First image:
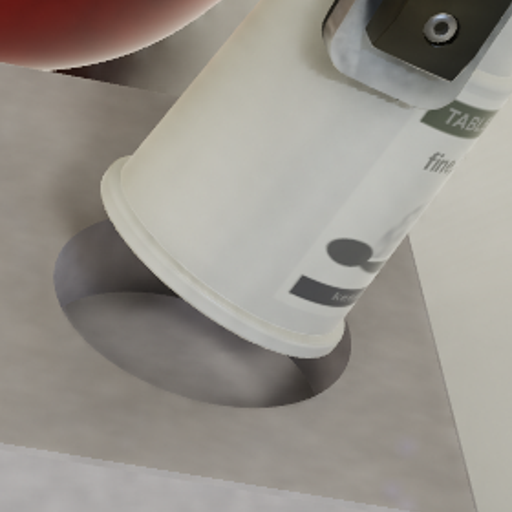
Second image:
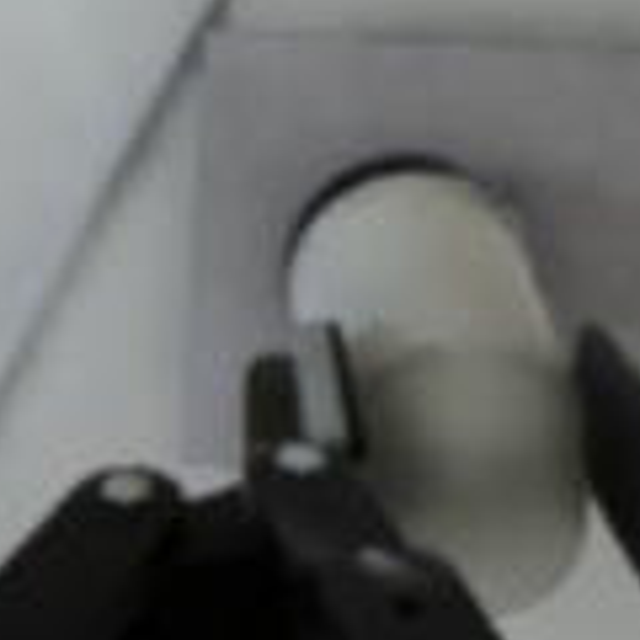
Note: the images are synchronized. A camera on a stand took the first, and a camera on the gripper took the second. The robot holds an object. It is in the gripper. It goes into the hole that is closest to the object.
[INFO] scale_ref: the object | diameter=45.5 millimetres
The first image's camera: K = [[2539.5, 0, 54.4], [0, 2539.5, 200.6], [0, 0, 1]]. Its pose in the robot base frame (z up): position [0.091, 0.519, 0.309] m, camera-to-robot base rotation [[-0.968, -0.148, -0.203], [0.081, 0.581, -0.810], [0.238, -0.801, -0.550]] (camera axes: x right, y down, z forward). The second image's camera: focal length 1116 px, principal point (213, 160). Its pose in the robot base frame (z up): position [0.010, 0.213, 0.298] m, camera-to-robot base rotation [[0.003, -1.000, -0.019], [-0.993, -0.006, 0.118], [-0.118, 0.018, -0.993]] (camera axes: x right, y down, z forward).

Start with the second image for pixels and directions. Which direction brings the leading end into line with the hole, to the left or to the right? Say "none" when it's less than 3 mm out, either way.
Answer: none
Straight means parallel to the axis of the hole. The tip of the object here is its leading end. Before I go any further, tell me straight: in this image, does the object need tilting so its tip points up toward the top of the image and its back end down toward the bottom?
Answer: No
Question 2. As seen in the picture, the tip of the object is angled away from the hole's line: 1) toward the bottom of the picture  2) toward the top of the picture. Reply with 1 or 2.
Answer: 2
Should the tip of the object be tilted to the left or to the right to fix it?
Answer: The tip should be tilted to the right.
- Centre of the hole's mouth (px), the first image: (203, 306)
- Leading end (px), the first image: (218, 261)
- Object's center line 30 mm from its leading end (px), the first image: (329, 117)
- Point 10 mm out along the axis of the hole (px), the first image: (220, 257)
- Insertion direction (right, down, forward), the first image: [-0.24, 0.80, 0.55]
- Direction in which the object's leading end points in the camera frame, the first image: [-0.55, 0.75, 0.36]
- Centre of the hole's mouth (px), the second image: (408, 280)
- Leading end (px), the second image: (409, 285)
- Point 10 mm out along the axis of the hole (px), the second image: (411, 286)
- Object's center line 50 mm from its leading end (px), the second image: (460, 446)
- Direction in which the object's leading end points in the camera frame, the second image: [0.02, -0.37, 0.93]
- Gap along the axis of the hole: 9 mm
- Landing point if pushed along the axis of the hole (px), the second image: (406, 278)
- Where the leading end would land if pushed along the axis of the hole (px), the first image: (202, 307)
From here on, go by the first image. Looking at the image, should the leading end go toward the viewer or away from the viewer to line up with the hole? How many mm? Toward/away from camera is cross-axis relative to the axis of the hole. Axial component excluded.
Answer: 0 mm
